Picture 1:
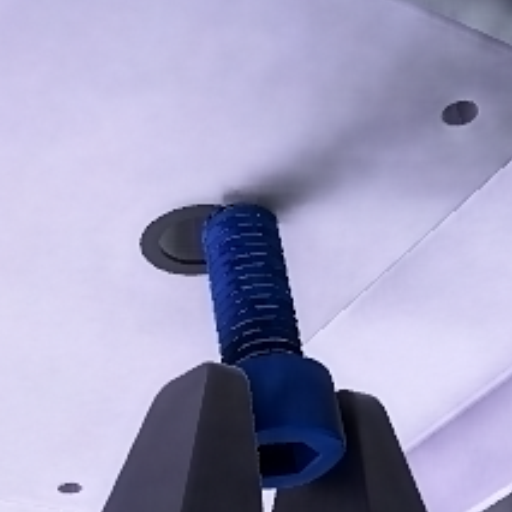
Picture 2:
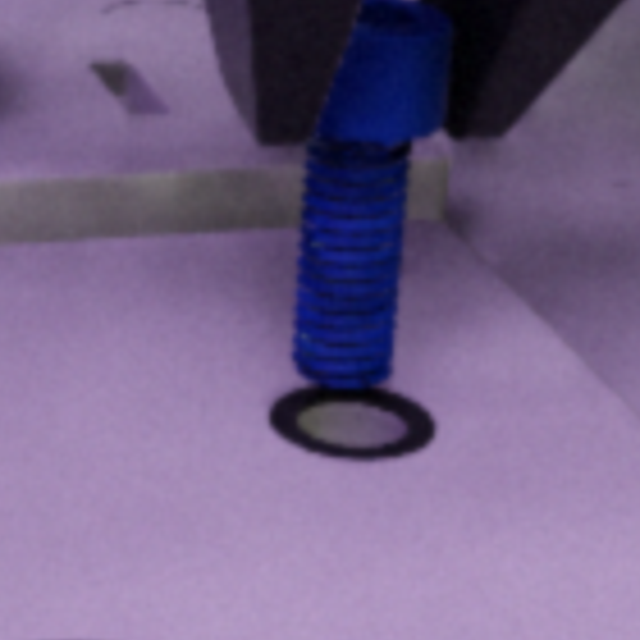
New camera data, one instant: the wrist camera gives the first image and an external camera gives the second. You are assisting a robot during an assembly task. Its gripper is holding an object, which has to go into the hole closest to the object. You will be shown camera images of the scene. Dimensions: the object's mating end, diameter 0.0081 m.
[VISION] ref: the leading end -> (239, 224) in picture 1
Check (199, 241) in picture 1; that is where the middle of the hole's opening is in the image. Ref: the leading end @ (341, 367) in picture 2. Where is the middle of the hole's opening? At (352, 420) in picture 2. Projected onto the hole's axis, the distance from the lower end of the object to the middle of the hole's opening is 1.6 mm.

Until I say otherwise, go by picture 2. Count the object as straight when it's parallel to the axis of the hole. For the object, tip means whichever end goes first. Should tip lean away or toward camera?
away

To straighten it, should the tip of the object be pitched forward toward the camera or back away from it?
The tip should be pitched back away from the camera.

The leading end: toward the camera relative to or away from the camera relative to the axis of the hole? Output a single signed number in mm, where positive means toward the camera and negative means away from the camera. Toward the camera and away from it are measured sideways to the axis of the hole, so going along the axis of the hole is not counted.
-6

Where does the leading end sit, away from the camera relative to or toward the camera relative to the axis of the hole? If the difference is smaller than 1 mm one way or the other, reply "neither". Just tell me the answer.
away

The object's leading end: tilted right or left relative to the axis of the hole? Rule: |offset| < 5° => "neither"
neither

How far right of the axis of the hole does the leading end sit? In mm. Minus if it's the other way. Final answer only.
-1

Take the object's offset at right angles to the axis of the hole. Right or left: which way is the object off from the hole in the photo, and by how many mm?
Left, 1 mm
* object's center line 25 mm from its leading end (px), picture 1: (274, 429)
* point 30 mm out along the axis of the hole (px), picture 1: (227, 490)
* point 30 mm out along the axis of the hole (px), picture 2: (386, 43)
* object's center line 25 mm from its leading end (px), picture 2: (365, 57)
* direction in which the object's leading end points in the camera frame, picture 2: [-0.08, 0.88, 0.47]
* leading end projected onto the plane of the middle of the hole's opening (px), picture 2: (339, 385)
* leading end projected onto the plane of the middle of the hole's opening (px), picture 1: (237, 212)

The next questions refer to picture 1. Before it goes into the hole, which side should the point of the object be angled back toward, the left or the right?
It should be angled back toward the right.

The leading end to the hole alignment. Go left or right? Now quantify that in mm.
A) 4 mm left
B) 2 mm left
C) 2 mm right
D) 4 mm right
A

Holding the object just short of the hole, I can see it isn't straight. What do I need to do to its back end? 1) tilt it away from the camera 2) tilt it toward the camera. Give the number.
1

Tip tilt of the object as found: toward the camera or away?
As found, the tip is tilted 2° away from the camera.
